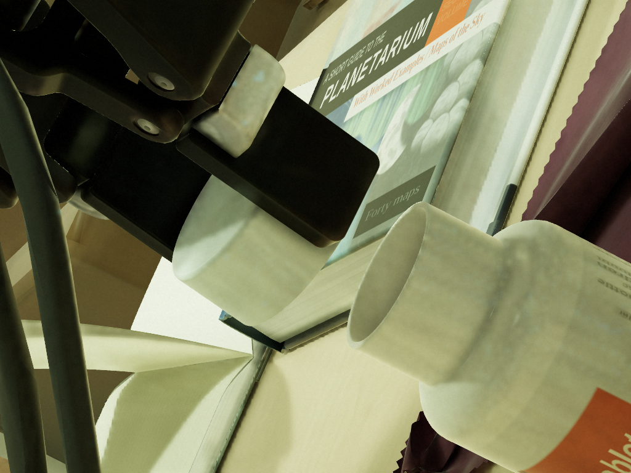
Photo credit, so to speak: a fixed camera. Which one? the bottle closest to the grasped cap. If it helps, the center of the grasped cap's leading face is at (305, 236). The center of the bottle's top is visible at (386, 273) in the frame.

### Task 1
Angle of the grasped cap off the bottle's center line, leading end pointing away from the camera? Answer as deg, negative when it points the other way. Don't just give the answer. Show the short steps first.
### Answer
If it were straight, the grasped cap would be seen about 77° from end-on
It's seen about 73° from end-on
Its rear end leans 77 - 73 = 4° closer to the camera, so its leading end points farther from the camera
Answer: +4

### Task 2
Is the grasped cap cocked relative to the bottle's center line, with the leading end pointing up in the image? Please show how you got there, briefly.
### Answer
Leading end at (305, 236)
10 mm back along its center line: (266, 209)
If it were straight, that would be at (262, 214)
The difference has a component of 6.3 px up in the image
At about 4.86 px/mm, that's 6.3 / 4.86 = 1.3 mm
Its rear end leans asin(1.3 / 10) = 7° that way, so its leading end points down in the image
Answer: No

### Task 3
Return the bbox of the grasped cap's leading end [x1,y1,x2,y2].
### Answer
[240, 147, 372, 326]

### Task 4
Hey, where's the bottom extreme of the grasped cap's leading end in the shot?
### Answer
(245, 325)

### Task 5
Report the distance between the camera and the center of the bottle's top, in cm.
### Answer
48.0 cm

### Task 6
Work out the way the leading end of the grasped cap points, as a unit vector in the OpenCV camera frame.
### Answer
[0.78, 0.54, 0.30]

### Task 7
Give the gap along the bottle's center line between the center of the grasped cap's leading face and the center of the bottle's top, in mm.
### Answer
18.7

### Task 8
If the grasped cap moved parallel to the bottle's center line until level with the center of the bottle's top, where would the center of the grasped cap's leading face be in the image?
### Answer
(383, 275)
